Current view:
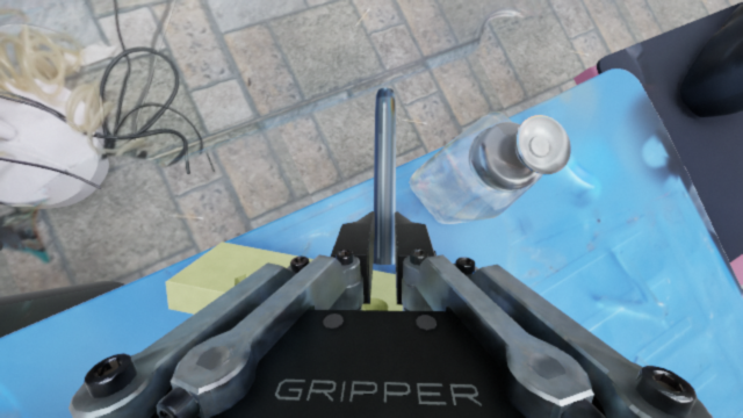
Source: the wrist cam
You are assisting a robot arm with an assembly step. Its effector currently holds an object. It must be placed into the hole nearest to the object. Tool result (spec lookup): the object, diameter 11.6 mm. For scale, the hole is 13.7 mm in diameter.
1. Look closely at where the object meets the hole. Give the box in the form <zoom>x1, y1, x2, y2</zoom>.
<zoom>300, 150, 510, 360</zoom>
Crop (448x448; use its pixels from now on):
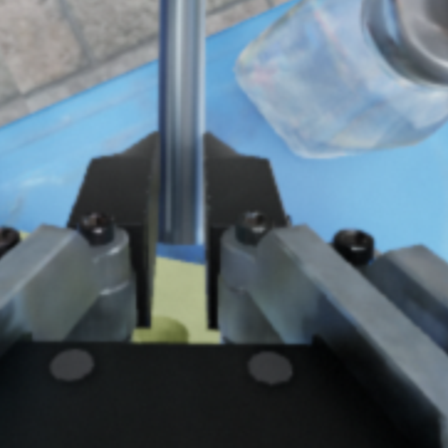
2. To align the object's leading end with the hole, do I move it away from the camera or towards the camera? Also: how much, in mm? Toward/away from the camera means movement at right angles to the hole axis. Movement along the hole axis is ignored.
0 mm
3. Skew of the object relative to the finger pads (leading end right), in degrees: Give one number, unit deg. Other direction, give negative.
-1
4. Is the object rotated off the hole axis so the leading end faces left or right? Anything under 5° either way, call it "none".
Right
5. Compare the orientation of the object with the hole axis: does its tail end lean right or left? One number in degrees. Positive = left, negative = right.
10
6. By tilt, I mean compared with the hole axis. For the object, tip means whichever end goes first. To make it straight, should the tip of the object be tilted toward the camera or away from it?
The tip should be tilted 22° away from the camera.
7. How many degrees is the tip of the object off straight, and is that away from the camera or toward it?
22°, toward the camera
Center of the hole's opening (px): x=162, y=332
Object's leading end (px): x=180, y=241
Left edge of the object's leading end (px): x=156, y=241
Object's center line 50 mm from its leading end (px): x=182, y=36
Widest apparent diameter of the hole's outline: 54 px
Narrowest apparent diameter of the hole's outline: 35 px
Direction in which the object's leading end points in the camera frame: [-0.01, 1.00, -0.05]
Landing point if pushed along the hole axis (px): x=163, y=333
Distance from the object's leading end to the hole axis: 0 mm
